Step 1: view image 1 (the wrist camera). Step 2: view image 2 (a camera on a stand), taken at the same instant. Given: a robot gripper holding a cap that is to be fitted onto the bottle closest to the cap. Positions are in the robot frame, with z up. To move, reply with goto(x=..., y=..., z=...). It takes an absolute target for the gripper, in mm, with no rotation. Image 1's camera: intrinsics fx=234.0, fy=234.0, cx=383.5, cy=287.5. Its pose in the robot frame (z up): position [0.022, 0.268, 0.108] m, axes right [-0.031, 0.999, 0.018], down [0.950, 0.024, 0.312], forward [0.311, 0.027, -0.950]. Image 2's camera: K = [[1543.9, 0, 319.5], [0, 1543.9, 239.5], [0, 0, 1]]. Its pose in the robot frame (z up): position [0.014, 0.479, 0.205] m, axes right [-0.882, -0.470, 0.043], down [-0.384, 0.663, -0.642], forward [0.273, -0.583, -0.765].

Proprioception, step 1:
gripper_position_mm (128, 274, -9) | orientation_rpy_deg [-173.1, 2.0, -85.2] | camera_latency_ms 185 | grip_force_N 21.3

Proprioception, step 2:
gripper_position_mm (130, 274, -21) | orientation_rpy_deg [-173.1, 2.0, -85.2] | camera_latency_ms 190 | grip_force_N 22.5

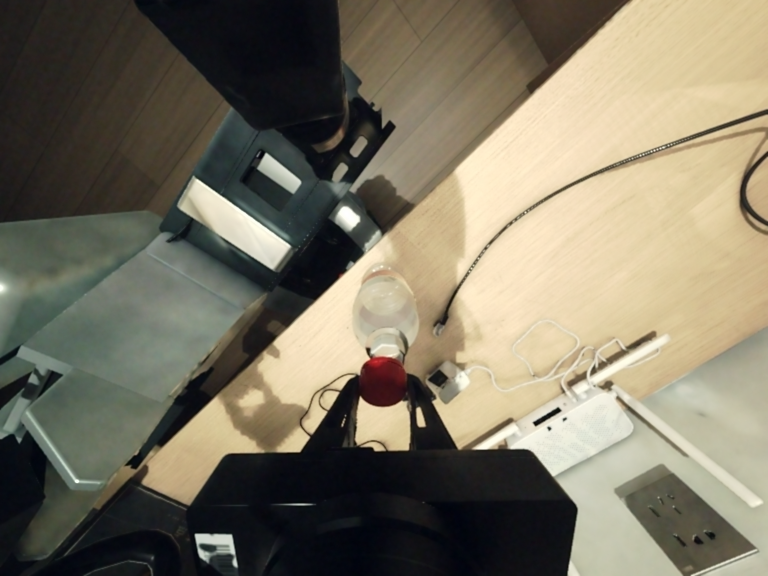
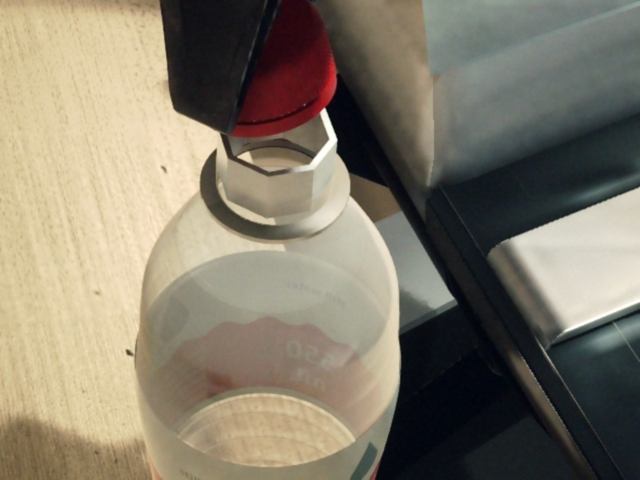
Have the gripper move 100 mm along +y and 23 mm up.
goto(x=130, y=374, z=2)
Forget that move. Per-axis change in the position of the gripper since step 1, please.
(2, 0, -12)
